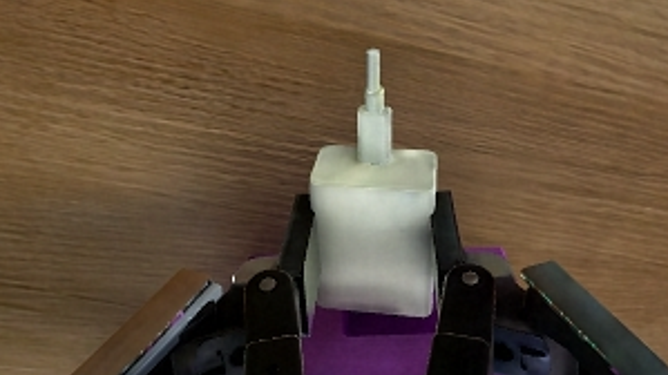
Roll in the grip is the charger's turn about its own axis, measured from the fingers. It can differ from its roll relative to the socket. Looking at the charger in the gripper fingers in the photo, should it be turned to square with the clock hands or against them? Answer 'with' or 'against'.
against

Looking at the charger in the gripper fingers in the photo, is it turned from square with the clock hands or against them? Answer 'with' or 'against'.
with

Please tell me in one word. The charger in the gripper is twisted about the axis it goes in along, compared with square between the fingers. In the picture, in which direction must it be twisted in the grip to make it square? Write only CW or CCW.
CCW

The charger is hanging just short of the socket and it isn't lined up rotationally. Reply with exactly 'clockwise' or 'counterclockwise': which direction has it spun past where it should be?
clockwise

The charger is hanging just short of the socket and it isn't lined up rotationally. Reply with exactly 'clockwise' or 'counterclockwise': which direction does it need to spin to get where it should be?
counterclockwise

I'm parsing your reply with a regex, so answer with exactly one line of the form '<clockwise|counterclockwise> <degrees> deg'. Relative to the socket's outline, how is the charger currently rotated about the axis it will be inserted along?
clockwise 9.6 deg

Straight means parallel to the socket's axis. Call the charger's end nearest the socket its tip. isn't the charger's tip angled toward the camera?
no

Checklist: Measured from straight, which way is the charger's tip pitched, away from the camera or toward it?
The tip is pitched 13.1° away from the camera.

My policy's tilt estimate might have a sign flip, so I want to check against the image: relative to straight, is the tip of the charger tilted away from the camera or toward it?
The tip is tilted away from the camera.

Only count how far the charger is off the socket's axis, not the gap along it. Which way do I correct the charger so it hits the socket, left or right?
right
